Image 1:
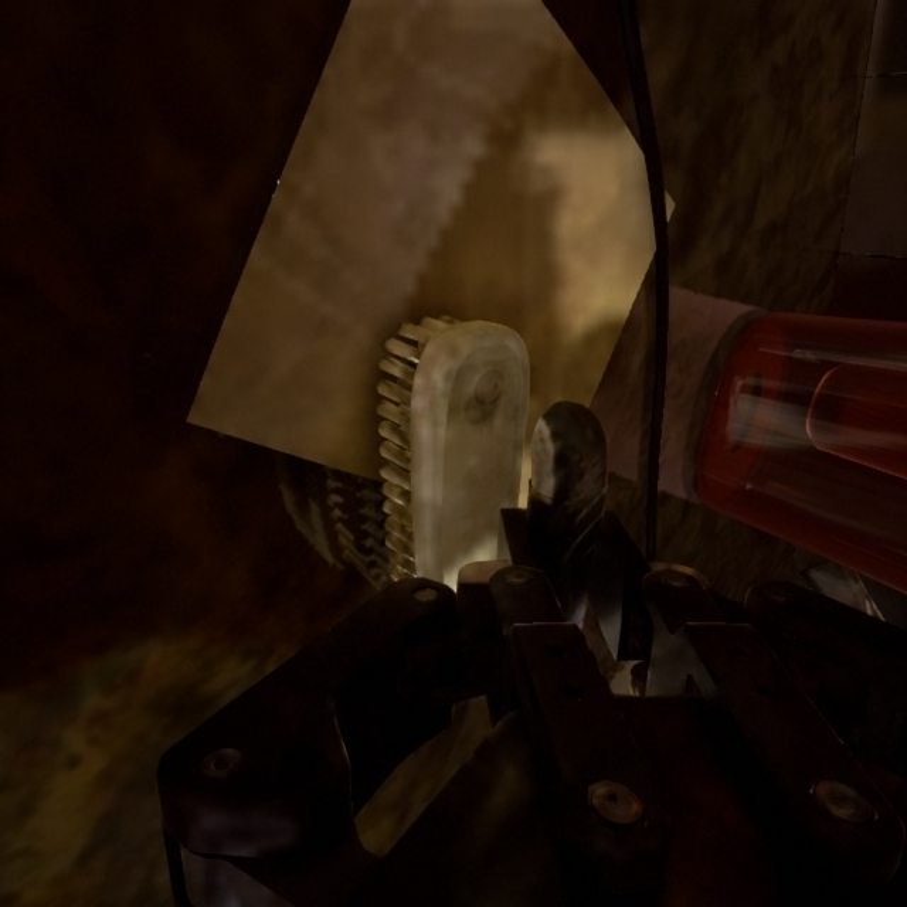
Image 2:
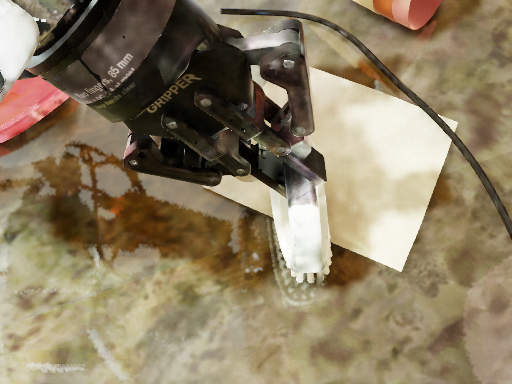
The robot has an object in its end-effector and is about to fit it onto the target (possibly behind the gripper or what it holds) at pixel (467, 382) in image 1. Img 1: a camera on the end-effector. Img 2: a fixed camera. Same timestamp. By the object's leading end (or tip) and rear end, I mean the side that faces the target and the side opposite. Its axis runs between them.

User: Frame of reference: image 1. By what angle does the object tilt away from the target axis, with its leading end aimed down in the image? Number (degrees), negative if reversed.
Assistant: 0

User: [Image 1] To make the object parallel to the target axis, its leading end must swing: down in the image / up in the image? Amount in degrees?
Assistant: 0°

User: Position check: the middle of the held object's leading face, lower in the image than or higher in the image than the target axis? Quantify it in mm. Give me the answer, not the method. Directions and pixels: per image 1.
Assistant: Lower, 32.8 mm

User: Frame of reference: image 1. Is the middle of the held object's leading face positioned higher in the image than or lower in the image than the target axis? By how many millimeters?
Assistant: Lower, 32.8 mm

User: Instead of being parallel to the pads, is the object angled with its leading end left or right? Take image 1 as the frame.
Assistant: Left

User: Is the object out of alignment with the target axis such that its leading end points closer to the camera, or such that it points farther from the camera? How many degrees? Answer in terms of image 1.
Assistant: Farther, 2°

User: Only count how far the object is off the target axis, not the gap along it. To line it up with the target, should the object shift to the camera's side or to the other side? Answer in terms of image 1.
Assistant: the other side

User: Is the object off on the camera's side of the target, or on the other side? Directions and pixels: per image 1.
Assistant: the camera's side

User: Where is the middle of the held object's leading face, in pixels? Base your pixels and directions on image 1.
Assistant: (426, 475)

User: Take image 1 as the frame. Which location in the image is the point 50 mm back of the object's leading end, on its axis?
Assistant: (543, 536)

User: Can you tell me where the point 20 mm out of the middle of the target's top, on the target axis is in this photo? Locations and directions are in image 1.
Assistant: (511, 398)

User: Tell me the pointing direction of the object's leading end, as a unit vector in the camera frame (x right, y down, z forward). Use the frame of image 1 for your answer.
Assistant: [-0.65, -0.31, 0.69]

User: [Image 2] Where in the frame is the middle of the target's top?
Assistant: (323, 186)

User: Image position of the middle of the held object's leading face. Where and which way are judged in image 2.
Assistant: (301, 216)

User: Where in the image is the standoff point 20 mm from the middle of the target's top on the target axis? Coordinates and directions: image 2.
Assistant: (326, 171)

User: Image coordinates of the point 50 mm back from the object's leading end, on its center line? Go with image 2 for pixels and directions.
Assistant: (304, 179)

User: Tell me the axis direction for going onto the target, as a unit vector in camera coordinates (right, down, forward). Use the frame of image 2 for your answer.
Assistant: [0.01, 0.52, 0.86]

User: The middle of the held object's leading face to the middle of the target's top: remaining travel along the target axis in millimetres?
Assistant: 3.2 mm

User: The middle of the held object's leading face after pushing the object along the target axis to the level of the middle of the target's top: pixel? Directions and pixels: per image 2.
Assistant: (301, 219)

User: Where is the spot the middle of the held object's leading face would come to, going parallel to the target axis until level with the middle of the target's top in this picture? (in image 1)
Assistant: (420, 471)
